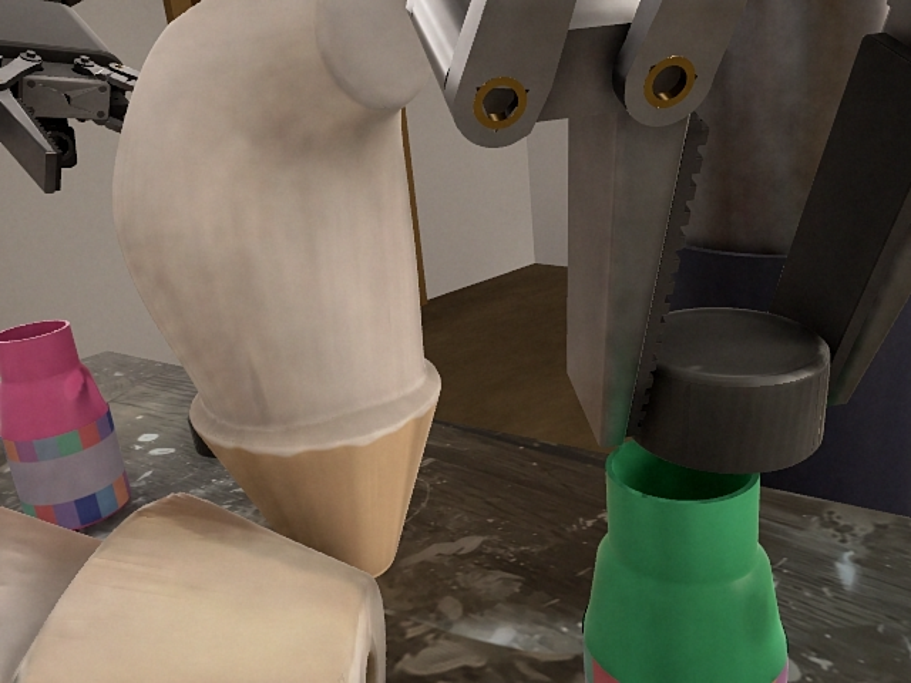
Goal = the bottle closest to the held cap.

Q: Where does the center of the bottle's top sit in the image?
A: (680, 465)
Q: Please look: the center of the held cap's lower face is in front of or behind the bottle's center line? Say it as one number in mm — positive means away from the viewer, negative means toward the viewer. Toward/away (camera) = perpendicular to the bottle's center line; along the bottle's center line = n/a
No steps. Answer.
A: 5.2
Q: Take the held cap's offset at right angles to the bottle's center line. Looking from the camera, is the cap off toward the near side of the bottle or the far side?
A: Far side
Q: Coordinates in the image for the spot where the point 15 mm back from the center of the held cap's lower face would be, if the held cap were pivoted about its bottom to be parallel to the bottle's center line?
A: (720, 349)
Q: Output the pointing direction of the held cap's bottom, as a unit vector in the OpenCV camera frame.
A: [0.08, 0.92, 0.38]
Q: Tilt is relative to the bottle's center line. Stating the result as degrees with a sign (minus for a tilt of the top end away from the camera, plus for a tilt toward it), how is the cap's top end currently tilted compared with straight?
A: +4°
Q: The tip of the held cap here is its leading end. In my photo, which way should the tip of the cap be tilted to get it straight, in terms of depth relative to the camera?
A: Toward the camera
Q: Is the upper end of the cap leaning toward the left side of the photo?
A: No
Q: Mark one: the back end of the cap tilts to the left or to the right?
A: right
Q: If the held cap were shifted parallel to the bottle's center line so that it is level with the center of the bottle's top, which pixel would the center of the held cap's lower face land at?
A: (718, 454)
